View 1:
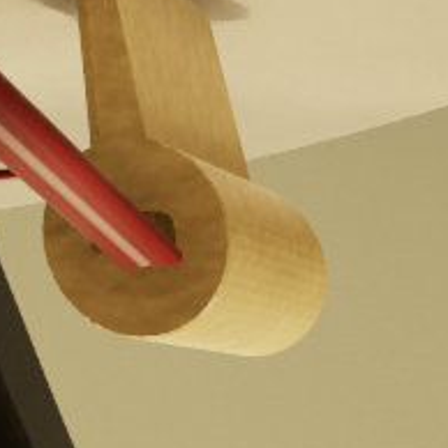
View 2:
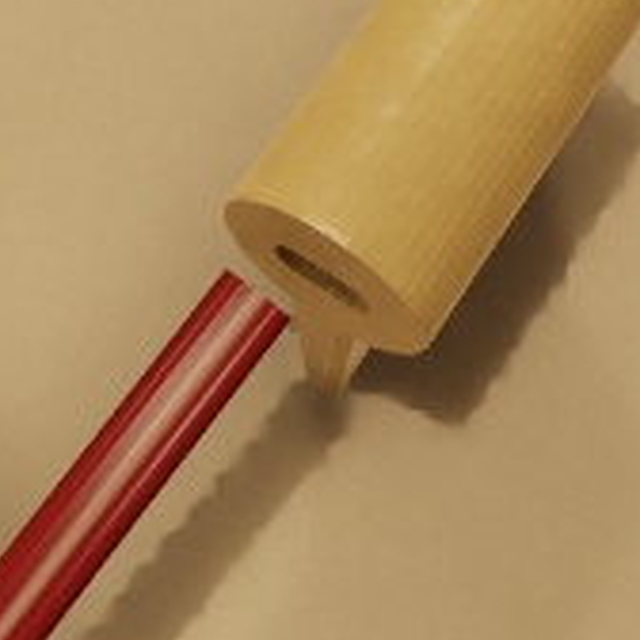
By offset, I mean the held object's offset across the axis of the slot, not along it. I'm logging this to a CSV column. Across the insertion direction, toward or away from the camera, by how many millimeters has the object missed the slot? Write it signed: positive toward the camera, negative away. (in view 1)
3.4
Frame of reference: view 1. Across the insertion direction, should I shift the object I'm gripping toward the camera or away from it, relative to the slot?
I should shift it away from the camera.
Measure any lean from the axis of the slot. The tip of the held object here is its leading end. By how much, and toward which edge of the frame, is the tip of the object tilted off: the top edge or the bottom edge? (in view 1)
10° toward the bottom edge
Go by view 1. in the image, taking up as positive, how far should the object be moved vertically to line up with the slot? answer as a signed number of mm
+1.6 mm
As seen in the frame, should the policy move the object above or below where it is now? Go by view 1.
Above
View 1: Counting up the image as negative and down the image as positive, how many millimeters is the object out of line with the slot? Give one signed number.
+1.6 mm
